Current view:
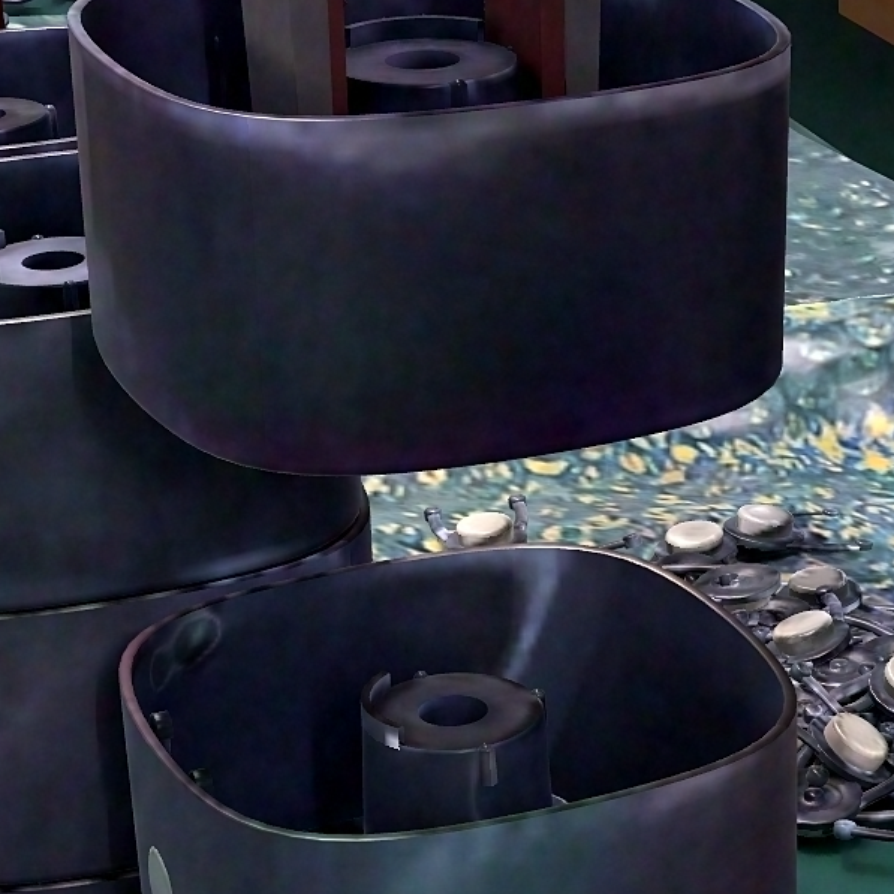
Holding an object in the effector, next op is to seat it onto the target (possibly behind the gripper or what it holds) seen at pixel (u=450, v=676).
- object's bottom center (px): (430, 350)
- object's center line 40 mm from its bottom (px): (421, 41)
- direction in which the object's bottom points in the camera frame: [0.02, 0.92, 0.38]
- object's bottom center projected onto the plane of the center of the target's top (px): (447, 661)
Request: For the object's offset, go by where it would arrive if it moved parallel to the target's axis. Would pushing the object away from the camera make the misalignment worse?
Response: Yes
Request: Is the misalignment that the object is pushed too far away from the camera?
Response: Yes
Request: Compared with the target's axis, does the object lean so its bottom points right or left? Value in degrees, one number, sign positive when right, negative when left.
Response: -1
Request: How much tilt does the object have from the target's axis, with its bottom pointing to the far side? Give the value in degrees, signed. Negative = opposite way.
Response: 0
